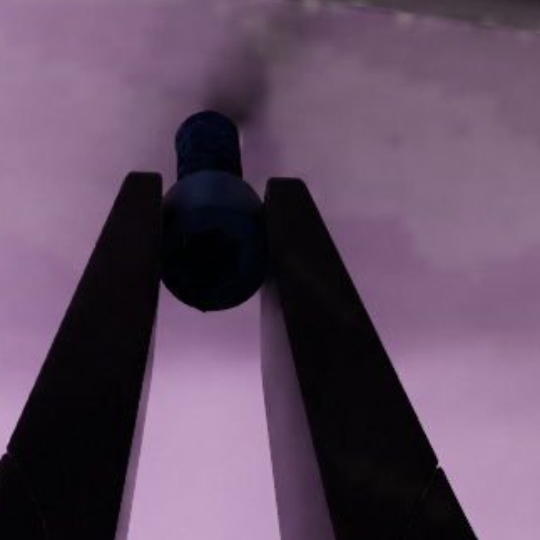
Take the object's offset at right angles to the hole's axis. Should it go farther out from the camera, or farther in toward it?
Farther out from the camera, 3 mm.

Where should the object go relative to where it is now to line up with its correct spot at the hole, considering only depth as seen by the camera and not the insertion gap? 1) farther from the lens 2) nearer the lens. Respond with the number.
1

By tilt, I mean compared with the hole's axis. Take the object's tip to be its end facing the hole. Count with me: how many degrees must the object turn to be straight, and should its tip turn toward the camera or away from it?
3 degrees, toward the camera.

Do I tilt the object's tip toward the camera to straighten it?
Yes.
